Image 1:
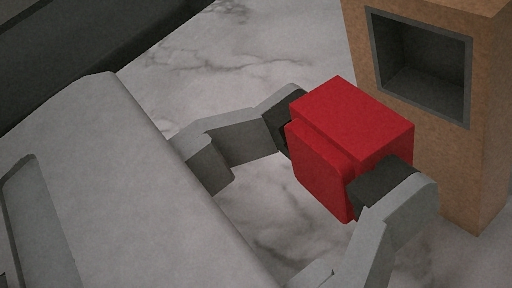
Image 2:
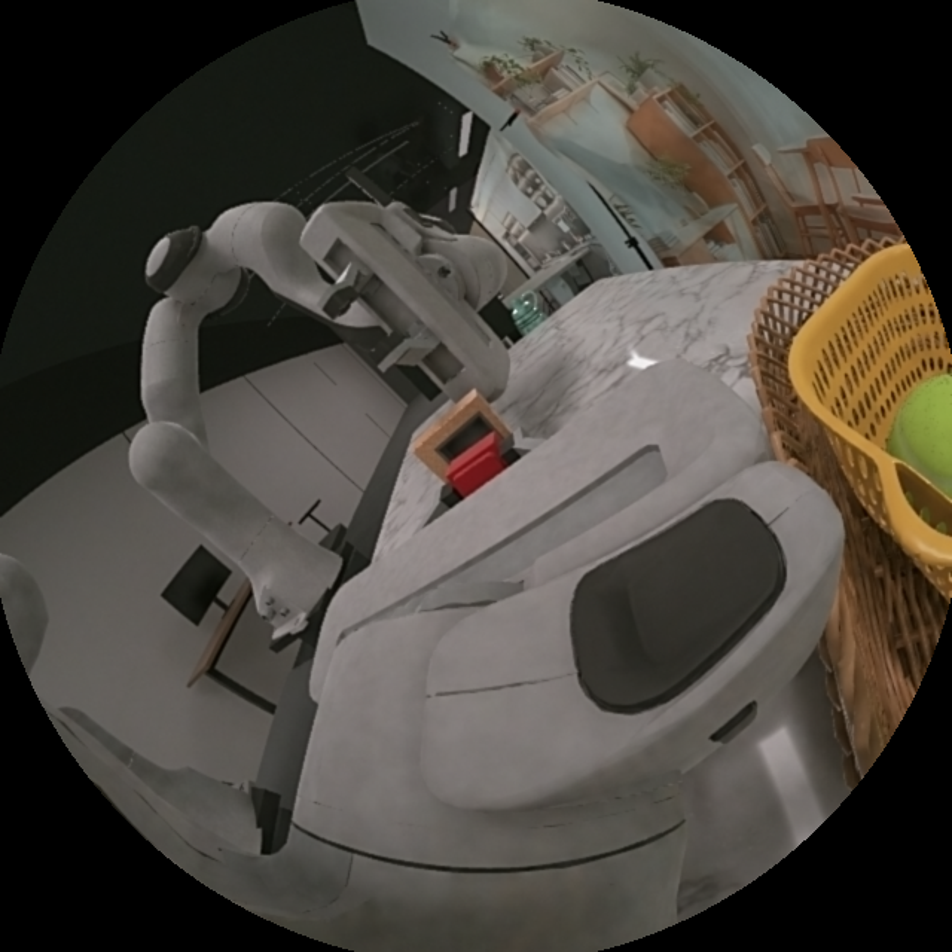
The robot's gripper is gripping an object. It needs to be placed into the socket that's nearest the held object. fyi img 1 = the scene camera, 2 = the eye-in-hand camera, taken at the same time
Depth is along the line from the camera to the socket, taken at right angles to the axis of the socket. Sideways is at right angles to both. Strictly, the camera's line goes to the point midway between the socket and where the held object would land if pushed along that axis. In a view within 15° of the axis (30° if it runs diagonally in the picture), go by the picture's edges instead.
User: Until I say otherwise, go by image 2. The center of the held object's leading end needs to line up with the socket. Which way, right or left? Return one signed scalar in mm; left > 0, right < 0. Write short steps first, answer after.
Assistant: Leading end at (490, 467), socket at (476, 451)
Gap along the axis ≈ 29.3 mm
Pushed straight in, it lands at (485, 448)
Its miss has a component of 9.8 px right
Scale that way ≈ 1.55 px/mm
Offset = 9.8 / 1.55 = 6.3 mm
Final answer: 6.3
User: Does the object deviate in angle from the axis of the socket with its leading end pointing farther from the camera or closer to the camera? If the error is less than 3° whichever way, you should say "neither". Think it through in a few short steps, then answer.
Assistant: Leading end at (490, 467)
10 mm back along its center line: (488, 475)
If it were straight, that would be at (491, 475)
The difference has a component of 0.5 px closer to the camera
At about 1.65 px/mm, that's 0.5 / 1.65 = 0.3 mm
Its tail end leans asin(0.3 / 10) = 2° that way, so its leading end points farther from the camera
Final answer: neither
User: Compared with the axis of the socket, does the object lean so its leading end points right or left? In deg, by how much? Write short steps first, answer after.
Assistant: Leading end at (490, 467)
10 mm back along its center line: (488, 475)
If it were straight, that would be at (491, 475)
The difference has a component of 2.8 px left
At about 1.85 px/mm, that's 2.8 / 1.85 = 1.5 mm
Its tail end leans asin(1.5 / 10) = 9° that way, so its leading end points right
Final answer: 9° right
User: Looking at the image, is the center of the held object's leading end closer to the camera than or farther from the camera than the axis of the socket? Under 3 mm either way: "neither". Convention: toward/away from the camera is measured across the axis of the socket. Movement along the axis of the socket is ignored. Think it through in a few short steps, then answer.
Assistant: Image 2: leading end at (490, 467), socket at (476, 451)
Image 1: leading end at (374, 135), socket at (417, 68)
Let g be the gap along the axis, d the offset away from image 2's camera, and s the offset to the right in image 2
s ≈ 6.3 mm
In image 2 it looks 10.1 mm out along the axis: 0.38 g + 0.92 d - 0.04 s = 10.1
In image 1 it looks 22.8 mm out along the axis: 0.81 g + 0.58 d - 0.06 s = 22.8
Solving: g = 29.2 mm, d = -0.8 mm
Final answer: neither
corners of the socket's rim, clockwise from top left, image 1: (370, 12), (465, 41), (463, 123), (381, 87)
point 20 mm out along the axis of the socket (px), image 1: (378, 104)
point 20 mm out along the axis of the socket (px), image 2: (478, 464)
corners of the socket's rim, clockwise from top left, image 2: (438, 449), (478, 415), (512, 453), (473, 484)
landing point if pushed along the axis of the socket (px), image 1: (432, 79)
